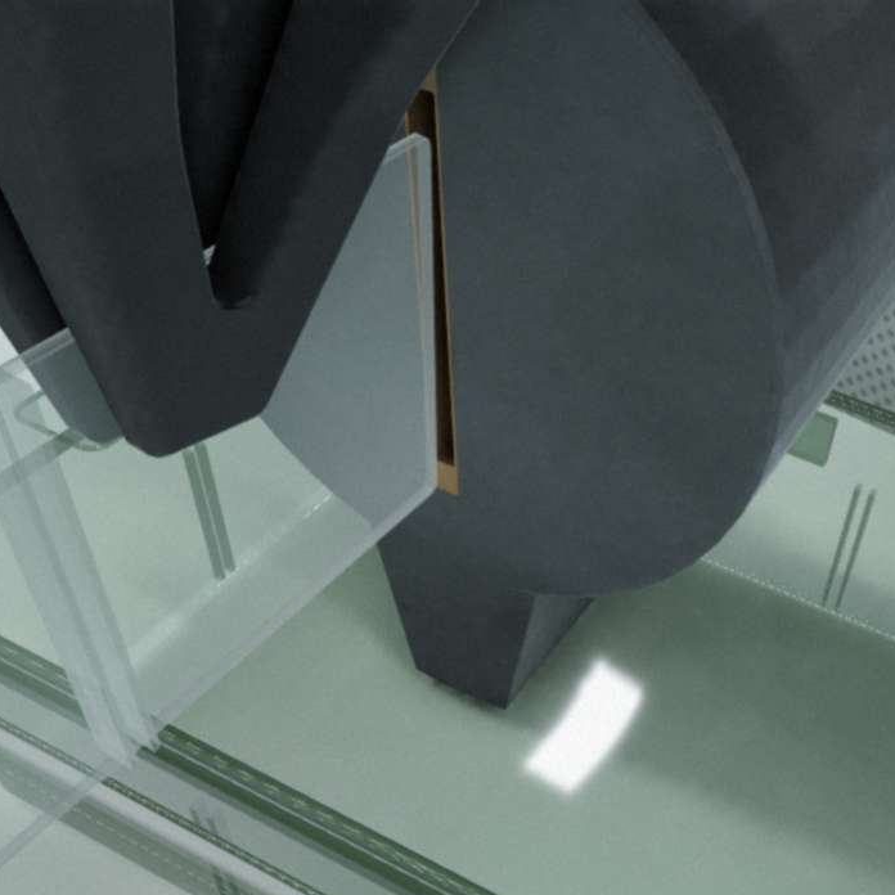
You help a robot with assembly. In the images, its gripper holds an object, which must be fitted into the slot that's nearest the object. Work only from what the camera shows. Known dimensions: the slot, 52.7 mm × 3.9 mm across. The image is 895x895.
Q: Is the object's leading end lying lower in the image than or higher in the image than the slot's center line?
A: lower

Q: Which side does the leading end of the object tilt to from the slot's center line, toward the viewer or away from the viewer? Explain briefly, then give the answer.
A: If it were straight, the object would be seen about 47° from end-on
It's seen about 51° from end-on
Its back end leans 51 - 47 = 4° away from the viewer, so its leading end points toward the viewer
=> toward

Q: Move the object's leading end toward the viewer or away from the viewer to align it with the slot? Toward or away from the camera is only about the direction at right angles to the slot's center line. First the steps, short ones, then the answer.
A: Leading end at (429, 333), slot at (433, 300)
Gap along the axis ≈ 9.0 mm
Pushed straight in, it lands at (470, 301)
Its miss has a component of 29.4 px toward the viewer
Scale that way ≈ 5.5 px/mm
Offset = 29.4 / 5.5 = 5.3 mm
=> away

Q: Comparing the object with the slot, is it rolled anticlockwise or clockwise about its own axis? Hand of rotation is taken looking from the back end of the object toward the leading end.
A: clockwise
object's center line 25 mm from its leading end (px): (286, 439)
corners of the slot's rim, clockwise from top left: (405, 85), (434, 94), (454, 467), (432, 458)
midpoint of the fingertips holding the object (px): (173, 423)
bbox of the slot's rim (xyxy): [405, 85, 454, 467]
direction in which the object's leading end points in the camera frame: [0.51, -0.63, 0.59]
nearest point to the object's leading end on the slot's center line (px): (391, 332)
